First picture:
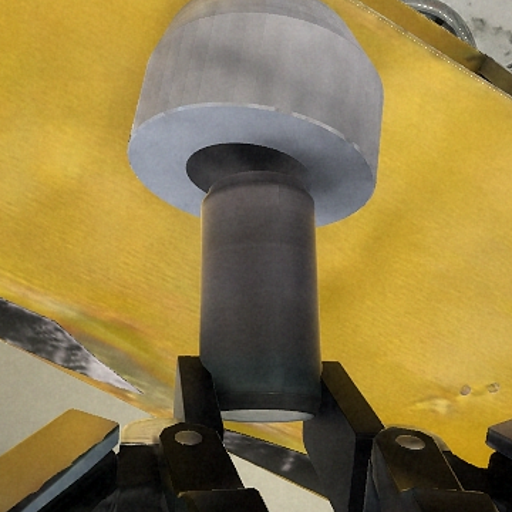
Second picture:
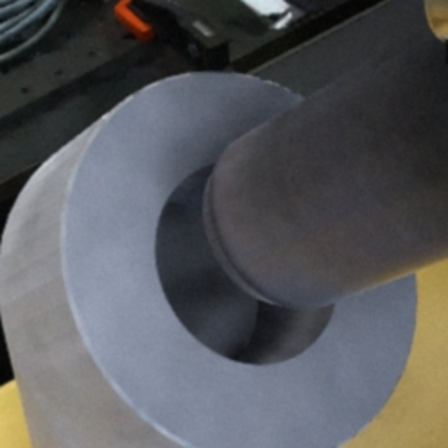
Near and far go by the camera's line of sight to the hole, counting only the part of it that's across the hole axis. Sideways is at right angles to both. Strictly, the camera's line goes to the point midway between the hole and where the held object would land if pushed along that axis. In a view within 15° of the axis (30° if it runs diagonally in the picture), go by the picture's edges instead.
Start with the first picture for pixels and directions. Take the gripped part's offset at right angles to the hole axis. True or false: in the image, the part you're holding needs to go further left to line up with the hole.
True

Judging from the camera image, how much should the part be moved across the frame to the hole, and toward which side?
2.8 mm toward the left

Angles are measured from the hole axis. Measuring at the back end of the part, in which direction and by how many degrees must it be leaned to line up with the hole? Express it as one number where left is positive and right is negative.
+9.1°

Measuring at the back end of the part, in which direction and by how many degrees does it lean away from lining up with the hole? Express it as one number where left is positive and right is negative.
-9.1°

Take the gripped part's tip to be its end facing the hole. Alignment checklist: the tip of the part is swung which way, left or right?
left

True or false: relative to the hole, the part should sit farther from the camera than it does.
True

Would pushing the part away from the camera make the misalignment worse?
No

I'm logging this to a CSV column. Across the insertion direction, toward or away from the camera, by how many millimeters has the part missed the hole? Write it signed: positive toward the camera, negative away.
2.5

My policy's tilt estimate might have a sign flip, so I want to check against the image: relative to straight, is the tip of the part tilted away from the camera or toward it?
The tip is tilted toward the camera.
